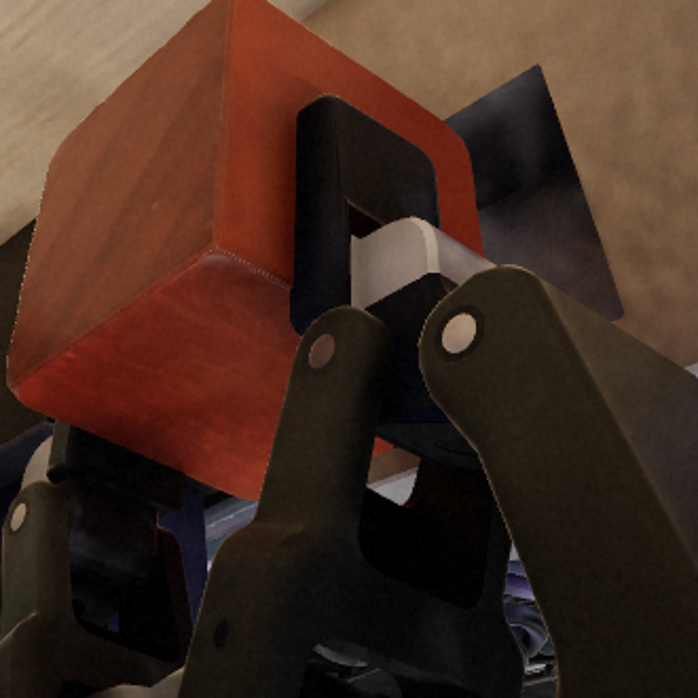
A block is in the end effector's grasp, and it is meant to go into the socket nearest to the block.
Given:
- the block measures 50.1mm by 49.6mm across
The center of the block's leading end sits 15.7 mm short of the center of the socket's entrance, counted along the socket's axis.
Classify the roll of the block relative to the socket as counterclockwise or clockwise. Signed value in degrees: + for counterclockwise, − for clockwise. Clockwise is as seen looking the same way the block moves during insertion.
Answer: -1
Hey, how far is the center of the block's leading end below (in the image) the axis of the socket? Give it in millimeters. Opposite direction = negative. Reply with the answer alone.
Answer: +18.0
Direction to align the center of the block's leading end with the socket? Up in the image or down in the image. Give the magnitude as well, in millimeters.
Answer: up, 18.0 mm
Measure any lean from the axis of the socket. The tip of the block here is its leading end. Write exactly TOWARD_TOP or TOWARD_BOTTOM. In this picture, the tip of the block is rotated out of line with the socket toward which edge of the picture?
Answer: TOWARD_BOTTOM
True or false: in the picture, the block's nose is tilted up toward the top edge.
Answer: False
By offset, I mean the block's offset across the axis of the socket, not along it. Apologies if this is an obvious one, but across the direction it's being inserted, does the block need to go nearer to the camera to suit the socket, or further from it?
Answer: further
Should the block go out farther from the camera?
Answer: Yes
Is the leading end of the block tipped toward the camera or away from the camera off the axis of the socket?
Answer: toward
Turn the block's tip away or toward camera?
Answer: away
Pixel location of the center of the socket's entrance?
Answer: [445, 246]
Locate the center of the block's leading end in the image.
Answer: [364, 323]
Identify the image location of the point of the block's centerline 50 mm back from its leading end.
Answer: [119, 187]
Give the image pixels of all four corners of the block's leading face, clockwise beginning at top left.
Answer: [266, 267], [470, 137], [509, 405], [260, 509]
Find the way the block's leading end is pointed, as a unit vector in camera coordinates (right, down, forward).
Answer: [0.80, 0.45, 0.40]
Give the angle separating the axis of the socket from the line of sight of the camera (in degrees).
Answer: 42 degrees
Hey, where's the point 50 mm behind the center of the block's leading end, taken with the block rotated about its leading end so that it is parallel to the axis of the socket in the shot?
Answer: [135, 210]
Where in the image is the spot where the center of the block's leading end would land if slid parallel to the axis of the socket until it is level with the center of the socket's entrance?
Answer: [422, 352]
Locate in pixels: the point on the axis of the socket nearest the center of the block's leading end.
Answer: [390, 214]
